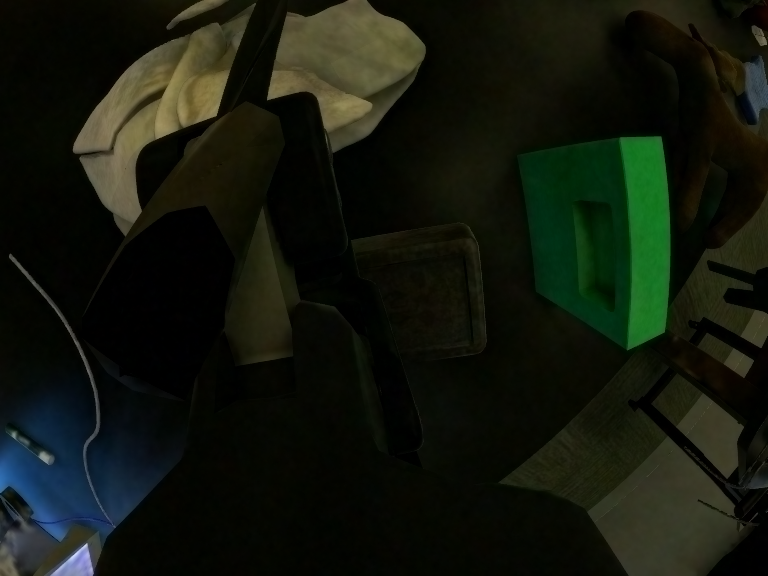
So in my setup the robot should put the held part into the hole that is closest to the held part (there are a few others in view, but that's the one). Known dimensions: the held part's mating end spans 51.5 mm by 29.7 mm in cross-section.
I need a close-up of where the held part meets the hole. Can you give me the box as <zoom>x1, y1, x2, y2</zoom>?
<zoom>370, 70, 730, 430</zoom>
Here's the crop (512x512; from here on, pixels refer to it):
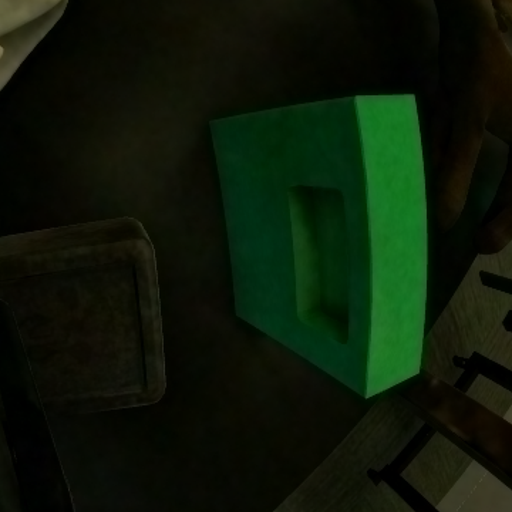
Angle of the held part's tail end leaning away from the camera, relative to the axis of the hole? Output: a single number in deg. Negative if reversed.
10.2
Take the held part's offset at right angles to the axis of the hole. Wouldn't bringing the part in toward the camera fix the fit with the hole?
No
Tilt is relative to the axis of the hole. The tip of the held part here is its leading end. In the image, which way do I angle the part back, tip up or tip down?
Tip up
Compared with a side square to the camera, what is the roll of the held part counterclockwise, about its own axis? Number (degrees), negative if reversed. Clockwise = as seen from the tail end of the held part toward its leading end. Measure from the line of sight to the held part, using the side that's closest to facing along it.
-23.5
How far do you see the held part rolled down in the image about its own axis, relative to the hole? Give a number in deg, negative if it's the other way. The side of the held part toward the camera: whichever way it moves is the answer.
4.6
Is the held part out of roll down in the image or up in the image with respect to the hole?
down
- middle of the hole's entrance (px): [319, 262]
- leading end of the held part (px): [157, 306]
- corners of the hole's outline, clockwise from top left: [286, 183], [343, 188], [347, 347], [297, 319]
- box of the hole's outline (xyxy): [286, 183, 347, 347]
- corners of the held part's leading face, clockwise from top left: [141, 218], [156, 241], [169, 398], [156, 353]
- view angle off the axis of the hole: 53.1°
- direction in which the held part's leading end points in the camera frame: [0.97, -0.14, -0.18]
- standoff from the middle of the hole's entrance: 66.4 mm
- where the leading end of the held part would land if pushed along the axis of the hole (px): [328, 260]
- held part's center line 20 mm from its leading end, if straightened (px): [93, 322]
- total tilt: 11.8°
